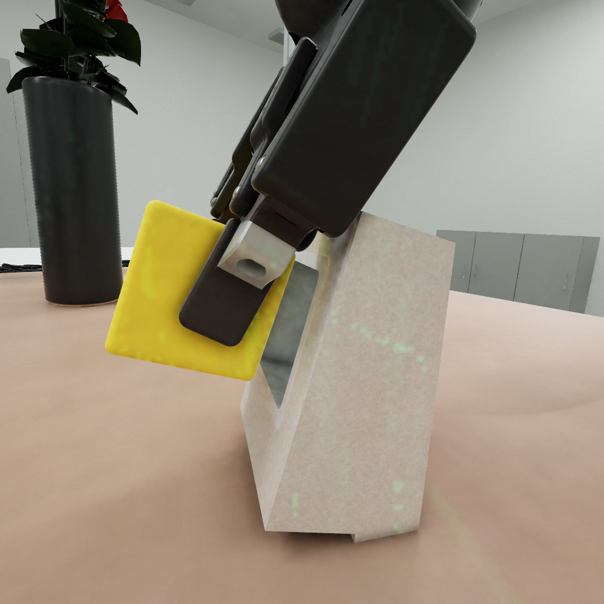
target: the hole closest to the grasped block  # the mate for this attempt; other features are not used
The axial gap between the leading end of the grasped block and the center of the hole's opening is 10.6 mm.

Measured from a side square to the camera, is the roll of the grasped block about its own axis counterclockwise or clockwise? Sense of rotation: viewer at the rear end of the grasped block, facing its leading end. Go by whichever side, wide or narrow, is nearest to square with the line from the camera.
clockwise

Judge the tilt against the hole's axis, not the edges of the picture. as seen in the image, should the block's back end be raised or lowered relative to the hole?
it should be lowered.

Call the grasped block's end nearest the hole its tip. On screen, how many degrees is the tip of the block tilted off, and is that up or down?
3°, down

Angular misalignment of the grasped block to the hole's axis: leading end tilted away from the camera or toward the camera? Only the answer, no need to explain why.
away

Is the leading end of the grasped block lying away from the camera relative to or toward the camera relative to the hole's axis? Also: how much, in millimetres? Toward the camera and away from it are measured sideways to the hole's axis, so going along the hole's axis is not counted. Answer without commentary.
3.8 mm away

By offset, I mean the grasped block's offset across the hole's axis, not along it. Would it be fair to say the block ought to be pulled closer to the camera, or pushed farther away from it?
pulled

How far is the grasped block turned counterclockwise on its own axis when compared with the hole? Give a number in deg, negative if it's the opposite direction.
1

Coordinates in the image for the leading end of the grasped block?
[260, 304]

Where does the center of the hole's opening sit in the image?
[283, 323]

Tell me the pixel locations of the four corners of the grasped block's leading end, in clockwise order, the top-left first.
[264, 243], [299, 253], [254, 383], [232, 341]

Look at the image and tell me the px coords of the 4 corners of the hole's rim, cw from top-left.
[286, 256], [320, 271], [279, 412], [258, 359]

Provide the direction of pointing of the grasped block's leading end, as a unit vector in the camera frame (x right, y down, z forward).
[0.88, 0.27, 0.39]

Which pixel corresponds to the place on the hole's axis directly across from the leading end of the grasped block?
[259, 318]

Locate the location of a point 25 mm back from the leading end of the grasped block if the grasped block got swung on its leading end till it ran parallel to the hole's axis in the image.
[199, 290]

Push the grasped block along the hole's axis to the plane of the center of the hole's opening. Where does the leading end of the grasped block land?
[284, 309]
